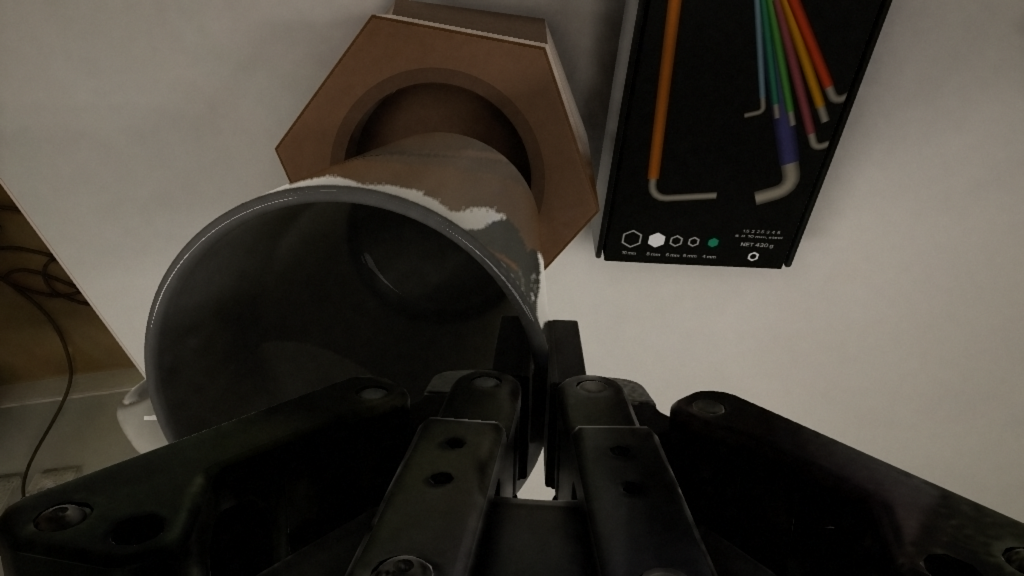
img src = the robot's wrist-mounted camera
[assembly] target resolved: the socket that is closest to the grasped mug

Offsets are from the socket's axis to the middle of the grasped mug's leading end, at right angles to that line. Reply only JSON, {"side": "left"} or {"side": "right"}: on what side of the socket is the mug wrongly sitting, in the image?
{"side": "right"}

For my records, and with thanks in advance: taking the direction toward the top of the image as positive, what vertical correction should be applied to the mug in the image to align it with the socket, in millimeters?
+12.8 mm

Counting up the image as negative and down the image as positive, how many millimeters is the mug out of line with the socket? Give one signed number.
+12.8 mm
